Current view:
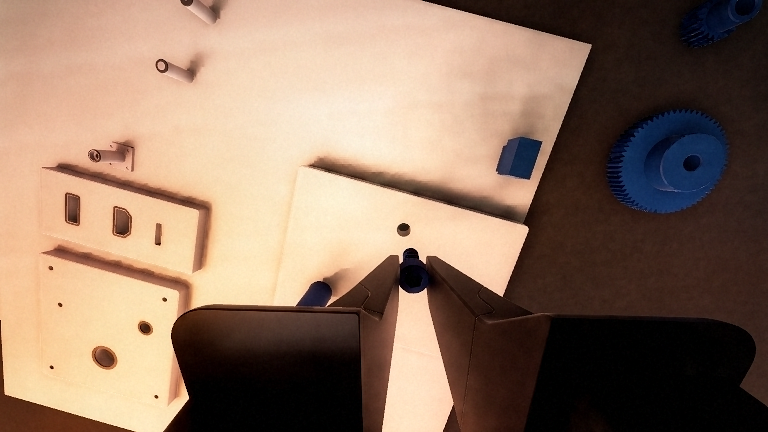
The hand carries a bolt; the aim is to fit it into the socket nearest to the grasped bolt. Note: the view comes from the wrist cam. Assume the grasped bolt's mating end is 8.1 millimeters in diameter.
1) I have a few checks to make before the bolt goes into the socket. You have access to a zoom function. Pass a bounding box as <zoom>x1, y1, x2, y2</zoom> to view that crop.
<zoom>360, 200, 460, 300</zoom>
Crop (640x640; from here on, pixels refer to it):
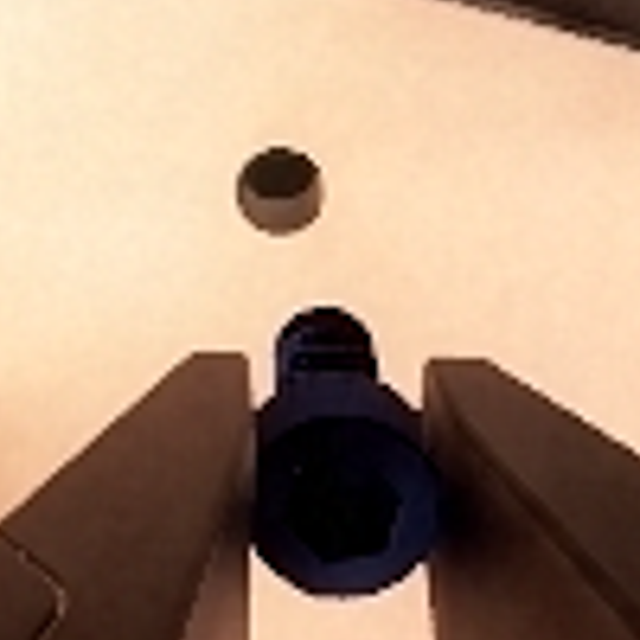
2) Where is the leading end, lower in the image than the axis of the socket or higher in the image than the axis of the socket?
lower
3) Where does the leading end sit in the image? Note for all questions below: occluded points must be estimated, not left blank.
[323, 352]
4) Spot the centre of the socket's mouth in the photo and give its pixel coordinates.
[280, 191]
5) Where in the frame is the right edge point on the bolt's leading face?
[375, 353]
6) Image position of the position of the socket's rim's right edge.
[325, 192]
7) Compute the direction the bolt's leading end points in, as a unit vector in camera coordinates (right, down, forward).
[0.06, -0.19, 0.98]
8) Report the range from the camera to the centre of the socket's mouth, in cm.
16.2 cm
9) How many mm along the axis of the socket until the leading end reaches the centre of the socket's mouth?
Can't tell exactly when looking along the axis: about 29 to 46 mm. A side view would settle it.
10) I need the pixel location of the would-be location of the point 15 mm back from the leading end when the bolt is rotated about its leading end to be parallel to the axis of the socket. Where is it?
[332, 424]
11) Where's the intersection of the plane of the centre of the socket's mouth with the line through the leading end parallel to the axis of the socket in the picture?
[309, 235]
